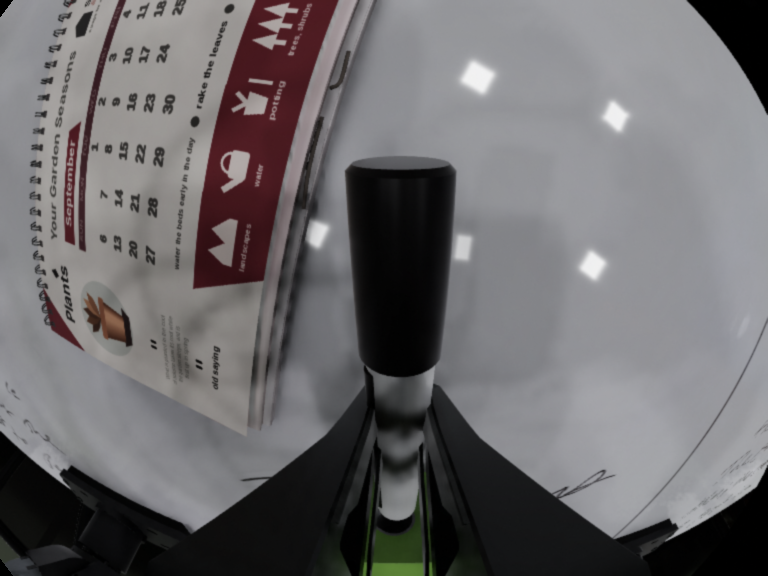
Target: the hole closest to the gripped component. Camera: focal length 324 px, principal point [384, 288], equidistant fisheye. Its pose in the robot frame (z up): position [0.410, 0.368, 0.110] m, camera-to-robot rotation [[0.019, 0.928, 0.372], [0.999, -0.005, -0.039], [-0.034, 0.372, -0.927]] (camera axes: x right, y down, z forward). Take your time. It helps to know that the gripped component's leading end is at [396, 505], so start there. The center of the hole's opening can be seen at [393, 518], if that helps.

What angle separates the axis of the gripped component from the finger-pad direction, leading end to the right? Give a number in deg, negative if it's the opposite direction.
0
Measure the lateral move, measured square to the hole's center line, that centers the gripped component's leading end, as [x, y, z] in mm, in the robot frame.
[0.0, -1.5, 0.1]
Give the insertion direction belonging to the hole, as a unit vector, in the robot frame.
[1.00, 0.00, 0.00]
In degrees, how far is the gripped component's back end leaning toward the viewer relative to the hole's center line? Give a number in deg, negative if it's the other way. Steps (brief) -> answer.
If it were straight, the gripped component would be seen about 30° from end-on
It's seen about 21° from end-on
Its back end leans 30 - 21 = 9° toward the viewer, so its leading end points away from the viewer
Answer: 9
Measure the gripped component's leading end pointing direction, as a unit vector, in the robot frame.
[0.99, 0.00, -0.15]
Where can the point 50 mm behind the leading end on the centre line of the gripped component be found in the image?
[398, 452]
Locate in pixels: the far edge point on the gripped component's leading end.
[397, 489]
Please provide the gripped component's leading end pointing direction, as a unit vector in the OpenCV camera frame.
[0.02, 0.86, 0.50]
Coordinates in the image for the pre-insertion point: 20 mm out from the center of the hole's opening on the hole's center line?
[393, 498]
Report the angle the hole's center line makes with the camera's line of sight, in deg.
27°
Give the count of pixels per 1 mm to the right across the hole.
2.1
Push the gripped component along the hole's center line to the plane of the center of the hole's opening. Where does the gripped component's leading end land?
[396, 518]
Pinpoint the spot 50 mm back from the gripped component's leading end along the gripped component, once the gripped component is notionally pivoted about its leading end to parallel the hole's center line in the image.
[398, 435]
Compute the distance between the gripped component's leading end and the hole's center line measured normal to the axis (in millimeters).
1.5 mm
